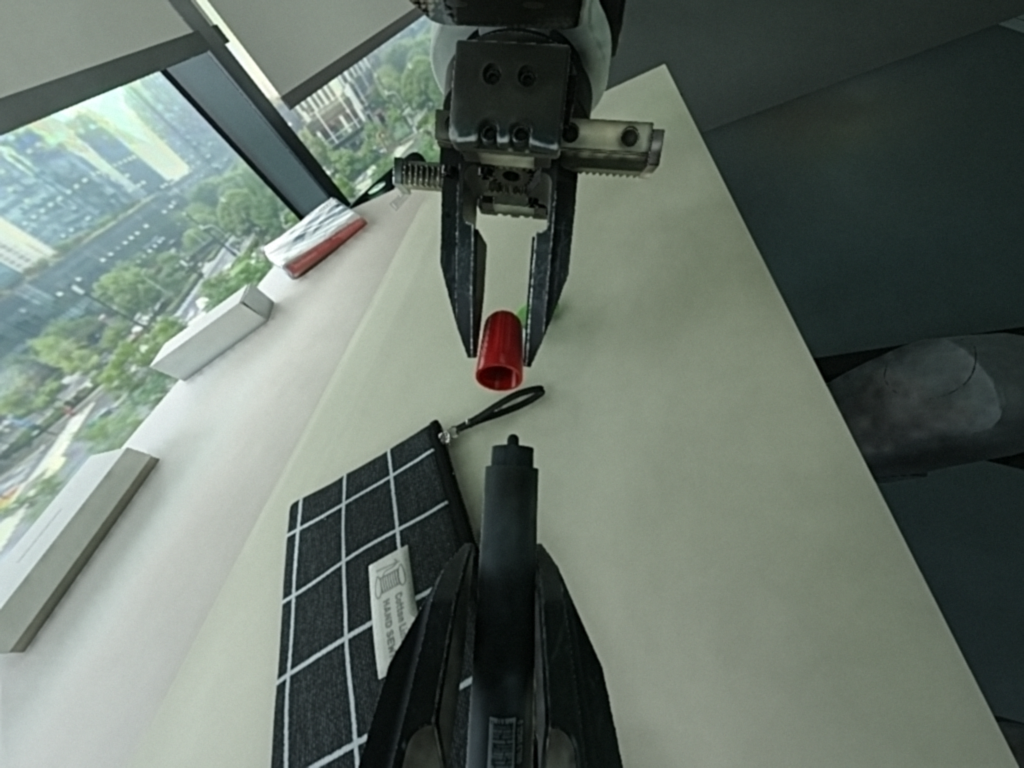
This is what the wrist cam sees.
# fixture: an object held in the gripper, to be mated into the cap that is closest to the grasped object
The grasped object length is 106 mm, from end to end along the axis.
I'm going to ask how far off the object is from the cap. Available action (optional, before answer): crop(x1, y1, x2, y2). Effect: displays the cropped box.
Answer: crop(410, 300, 700, 590)
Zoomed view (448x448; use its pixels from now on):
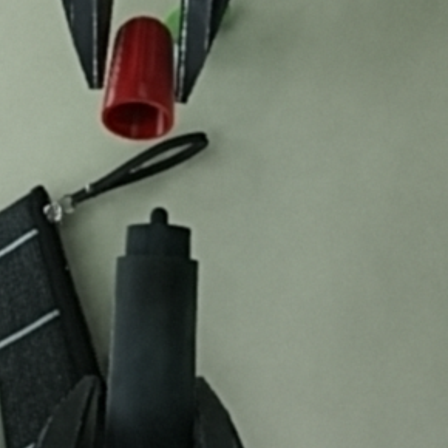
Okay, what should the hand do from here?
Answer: Swing the object's rear end 15 deg nearer to the camera, pivoting on its leading end. Move the object 6.9 mm to the left. Then slide it straight in.
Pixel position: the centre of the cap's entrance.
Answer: x=137, y=121
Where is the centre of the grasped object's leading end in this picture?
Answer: x=159, y=206
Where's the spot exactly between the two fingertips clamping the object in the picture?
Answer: x=153, y=377
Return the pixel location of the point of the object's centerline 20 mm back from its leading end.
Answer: x=155, y=295
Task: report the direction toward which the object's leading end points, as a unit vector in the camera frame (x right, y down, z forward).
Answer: [0.04, -0.94, 0.33]
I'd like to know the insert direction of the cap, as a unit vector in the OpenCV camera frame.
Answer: [0.05, -0.82, 0.57]
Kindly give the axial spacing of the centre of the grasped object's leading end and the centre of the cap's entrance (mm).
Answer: 24.3
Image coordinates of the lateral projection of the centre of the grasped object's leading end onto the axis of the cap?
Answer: x=130, y=204
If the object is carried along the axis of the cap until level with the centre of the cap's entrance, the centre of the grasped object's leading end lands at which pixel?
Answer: x=163, y=123
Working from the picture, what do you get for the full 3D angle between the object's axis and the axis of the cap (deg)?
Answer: 15
